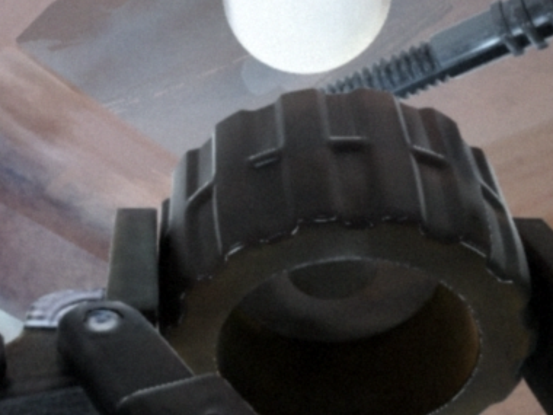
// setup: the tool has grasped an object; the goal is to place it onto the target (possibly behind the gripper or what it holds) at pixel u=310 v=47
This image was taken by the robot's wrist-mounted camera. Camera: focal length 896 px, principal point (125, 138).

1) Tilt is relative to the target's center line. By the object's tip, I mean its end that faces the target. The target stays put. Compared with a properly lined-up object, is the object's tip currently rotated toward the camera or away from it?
The tip is rotated 13.7° away from the camera.
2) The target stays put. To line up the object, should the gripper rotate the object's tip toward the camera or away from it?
Rotate the tip 13.7° toward the camera.
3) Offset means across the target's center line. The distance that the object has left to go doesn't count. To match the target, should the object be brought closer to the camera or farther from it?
Closer
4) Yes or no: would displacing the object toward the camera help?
Yes
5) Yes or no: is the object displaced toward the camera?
No
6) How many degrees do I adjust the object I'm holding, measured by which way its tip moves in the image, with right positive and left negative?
2.7°
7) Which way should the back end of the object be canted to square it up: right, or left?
It should be canted left.
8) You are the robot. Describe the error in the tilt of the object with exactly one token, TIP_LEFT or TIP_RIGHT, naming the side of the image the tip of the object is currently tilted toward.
TIP_LEFT
